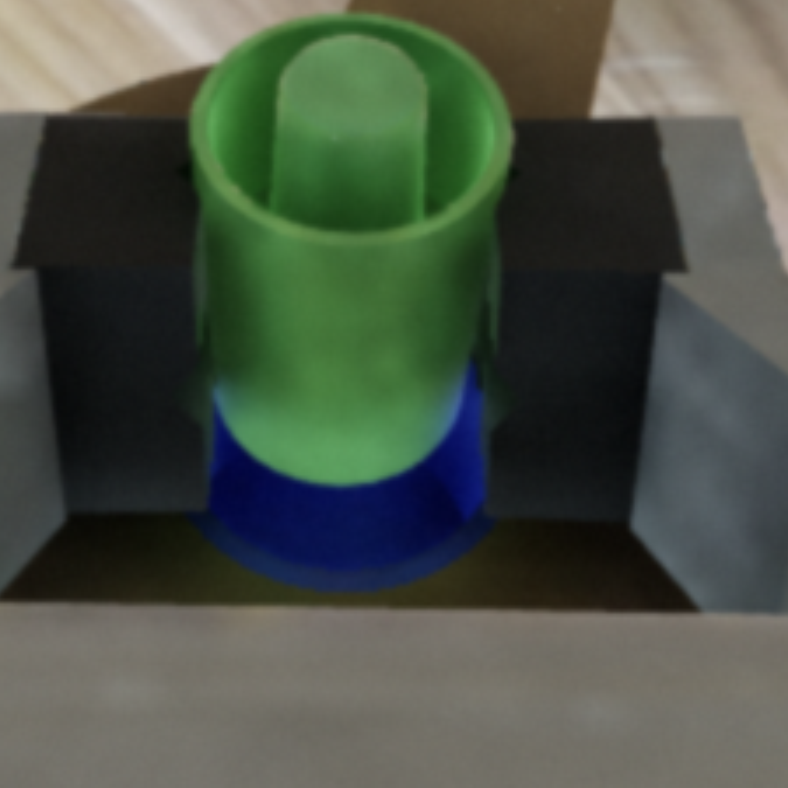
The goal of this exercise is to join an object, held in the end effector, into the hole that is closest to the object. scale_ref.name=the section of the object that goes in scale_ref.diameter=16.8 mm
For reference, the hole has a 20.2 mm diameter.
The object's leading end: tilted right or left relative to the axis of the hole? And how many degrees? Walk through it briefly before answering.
Leading end at [337, 381]
20 mm back along its center line: [348, 170]
If it were straight, that would be at [356, 179]
The difference has a component of 8.3 px left
At about 18.14 px/mm, that's 8.3 / 18.14 = 0.5 mm
Its rear end leans asin(0.5 / 20) = 1° that way, so its leading end points right
Final answer: Right, 1 degree

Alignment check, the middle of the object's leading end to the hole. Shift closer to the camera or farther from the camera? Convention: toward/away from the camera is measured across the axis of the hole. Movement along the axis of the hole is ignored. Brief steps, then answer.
Leading end at [337, 381], hole at [339, 427]
Gap along the axis ≈ 1.4 mm
Pushed straight in, it lands at [336, 394]
Its miss has a component of 32.5 px farther from the camera
Scale that way ≈ 13.27 px/mm
Offset = 32.5 / 13.27 = 2.4 mm
Final answer: Closer

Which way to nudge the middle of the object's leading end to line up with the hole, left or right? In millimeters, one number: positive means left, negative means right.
-0.4
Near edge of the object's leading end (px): [327, 487]
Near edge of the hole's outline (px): [326, 569]
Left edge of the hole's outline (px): [180, 411]
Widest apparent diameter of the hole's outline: 320 px
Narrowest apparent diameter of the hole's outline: 269 px
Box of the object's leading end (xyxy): [213, 284, 462, 487]
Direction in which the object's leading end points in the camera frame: [0.00, 0.64, 0.77]
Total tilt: 2 degrees
